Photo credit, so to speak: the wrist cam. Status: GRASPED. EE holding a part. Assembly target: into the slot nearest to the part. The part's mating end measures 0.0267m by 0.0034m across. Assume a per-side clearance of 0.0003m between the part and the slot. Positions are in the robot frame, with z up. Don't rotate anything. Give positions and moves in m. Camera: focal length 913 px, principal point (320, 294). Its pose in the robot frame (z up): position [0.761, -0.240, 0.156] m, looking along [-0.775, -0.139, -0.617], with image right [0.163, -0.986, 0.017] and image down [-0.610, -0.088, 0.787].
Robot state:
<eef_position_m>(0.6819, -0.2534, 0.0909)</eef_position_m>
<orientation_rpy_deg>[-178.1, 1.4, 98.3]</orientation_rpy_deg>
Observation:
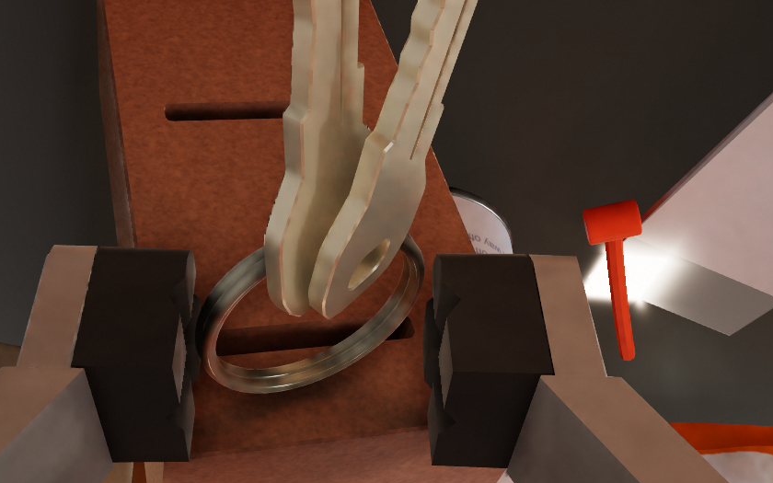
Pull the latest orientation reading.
[-178.1, 1.4, 98.3]
